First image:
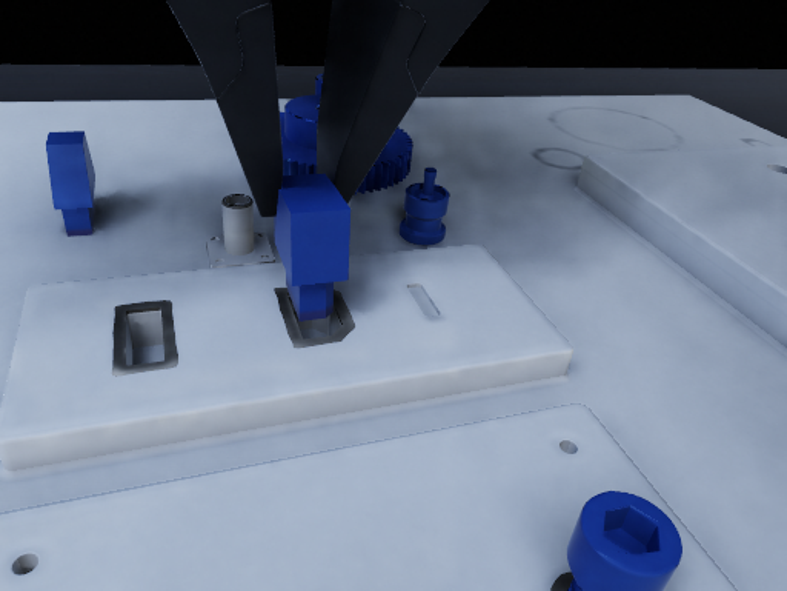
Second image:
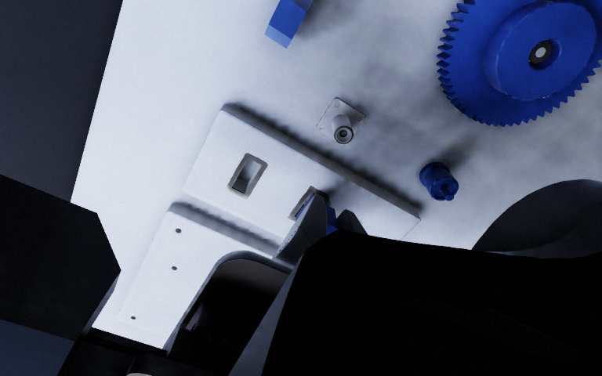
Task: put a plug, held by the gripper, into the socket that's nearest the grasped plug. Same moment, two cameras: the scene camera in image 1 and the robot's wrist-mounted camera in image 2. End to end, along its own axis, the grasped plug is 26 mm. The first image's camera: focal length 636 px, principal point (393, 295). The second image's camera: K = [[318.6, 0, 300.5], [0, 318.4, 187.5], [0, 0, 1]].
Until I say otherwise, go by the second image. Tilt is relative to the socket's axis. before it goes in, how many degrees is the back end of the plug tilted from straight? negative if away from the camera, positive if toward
+3°
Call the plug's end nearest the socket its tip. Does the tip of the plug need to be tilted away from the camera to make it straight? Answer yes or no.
no
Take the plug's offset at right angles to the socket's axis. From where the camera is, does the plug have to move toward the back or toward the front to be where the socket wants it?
back
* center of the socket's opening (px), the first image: (315, 312)
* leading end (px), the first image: (309, 300)
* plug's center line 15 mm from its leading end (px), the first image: (309, 241)
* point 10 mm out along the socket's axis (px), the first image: (316, 276)
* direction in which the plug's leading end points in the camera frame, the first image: [-0.06, 0.86, 0.50]
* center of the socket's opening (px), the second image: (311, 208)
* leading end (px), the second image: (311, 207)
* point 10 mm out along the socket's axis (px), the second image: (311, 220)
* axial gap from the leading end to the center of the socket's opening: 2.4 mm
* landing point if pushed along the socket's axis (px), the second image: (311, 205)
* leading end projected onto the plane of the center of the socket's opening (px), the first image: (309, 308)
